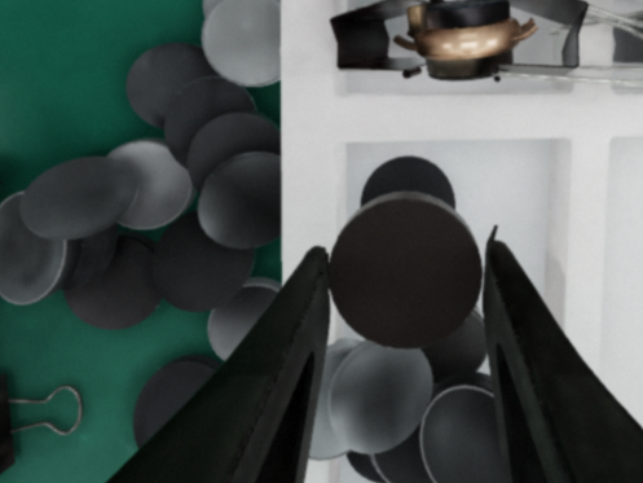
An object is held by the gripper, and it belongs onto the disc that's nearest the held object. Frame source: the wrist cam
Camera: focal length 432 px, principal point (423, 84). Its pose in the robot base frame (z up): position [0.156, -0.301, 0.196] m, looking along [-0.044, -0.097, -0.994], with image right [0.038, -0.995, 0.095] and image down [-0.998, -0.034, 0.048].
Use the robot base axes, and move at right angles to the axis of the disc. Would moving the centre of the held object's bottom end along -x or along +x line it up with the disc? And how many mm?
12 mm -x

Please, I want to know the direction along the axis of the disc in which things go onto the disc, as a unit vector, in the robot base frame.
[0.00, 0.00, -1.00]

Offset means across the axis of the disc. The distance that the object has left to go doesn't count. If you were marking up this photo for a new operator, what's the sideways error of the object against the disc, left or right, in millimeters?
Left, 3 mm

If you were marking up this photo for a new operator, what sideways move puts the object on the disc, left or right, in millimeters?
Right, 3 mm

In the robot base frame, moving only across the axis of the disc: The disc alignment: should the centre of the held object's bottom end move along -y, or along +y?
-y

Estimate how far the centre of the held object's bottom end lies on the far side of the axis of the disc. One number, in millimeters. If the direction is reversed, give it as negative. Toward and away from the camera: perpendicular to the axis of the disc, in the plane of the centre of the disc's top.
-13

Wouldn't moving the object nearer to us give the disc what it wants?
No

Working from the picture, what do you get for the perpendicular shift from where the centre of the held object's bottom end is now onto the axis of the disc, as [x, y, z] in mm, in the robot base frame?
[-12.5, -5.9, 0.0]

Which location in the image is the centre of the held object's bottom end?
(406, 261)

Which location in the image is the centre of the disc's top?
(408, 206)

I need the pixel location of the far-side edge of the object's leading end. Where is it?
(417, 329)

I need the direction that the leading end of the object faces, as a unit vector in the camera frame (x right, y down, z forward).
[-0.01, -0.05, 1.00]

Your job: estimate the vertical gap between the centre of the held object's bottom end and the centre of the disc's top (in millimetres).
77

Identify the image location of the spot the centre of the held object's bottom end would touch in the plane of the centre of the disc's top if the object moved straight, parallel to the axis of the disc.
(395, 176)

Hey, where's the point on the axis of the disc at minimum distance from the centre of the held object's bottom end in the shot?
(428, 312)
